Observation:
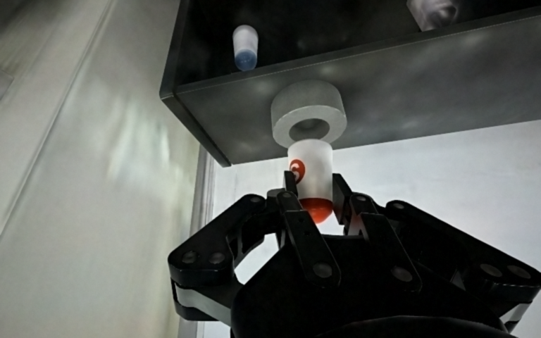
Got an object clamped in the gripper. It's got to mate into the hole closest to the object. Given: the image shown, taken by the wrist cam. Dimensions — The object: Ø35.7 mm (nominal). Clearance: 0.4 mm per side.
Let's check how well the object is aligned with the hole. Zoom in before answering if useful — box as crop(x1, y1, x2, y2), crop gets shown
crop(240, 70, 430, 260)
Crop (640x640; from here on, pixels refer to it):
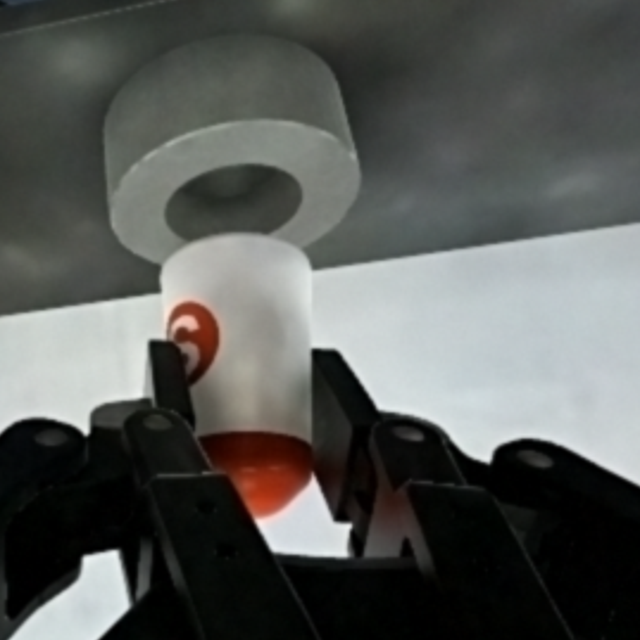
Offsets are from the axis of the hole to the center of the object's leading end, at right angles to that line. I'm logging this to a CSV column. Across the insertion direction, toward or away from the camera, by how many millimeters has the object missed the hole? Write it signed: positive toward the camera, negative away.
8.7
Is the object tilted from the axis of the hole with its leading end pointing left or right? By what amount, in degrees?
5.1° right
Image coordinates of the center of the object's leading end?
(234, 269)
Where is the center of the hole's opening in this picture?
(232, 208)
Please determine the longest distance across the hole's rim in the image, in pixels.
140
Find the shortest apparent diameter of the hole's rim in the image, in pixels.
78
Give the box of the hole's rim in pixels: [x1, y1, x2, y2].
[164, 164, 302, 245]
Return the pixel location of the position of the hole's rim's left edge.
(165, 220)
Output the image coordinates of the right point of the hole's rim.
(302, 195)
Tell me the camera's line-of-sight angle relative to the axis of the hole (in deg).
55.4
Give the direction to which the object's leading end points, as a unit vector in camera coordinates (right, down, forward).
[0.03, -0.90, 0.43]
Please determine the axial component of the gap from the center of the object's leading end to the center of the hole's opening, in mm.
23.7
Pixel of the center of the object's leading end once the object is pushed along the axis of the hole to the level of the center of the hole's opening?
(221, 190)
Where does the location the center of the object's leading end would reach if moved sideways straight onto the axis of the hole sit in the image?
(245, 284)
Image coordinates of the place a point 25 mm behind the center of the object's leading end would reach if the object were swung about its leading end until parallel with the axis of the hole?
(248, 362)
